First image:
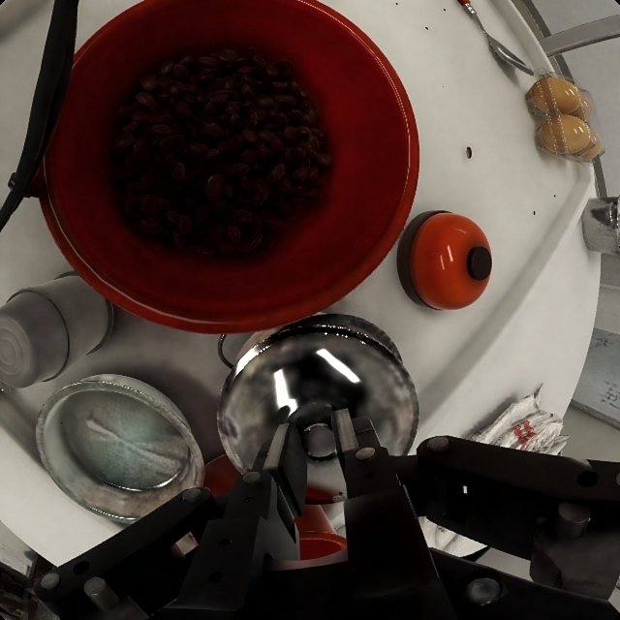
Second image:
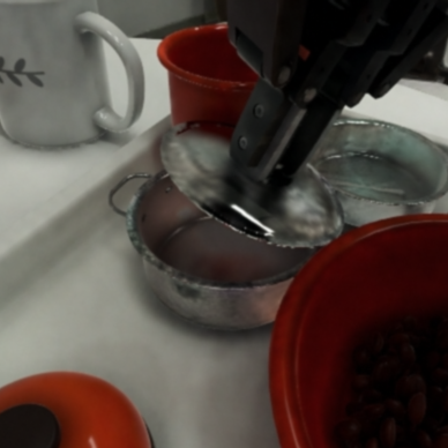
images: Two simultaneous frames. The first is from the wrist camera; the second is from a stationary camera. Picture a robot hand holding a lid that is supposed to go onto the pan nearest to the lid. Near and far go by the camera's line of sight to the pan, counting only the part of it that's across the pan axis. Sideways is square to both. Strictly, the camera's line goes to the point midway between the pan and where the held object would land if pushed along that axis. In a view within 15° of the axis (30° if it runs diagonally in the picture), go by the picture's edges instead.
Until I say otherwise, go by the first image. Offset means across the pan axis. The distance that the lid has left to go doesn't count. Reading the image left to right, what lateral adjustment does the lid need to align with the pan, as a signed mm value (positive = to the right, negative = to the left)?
+8 mm

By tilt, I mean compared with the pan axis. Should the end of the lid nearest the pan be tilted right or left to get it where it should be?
left

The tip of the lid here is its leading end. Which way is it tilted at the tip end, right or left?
right

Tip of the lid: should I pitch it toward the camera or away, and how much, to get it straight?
Toward, 16°

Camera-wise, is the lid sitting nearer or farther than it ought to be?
nearer

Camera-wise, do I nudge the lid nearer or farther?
farther

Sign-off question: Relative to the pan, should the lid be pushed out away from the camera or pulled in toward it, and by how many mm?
Out away from the camera, 9 mm
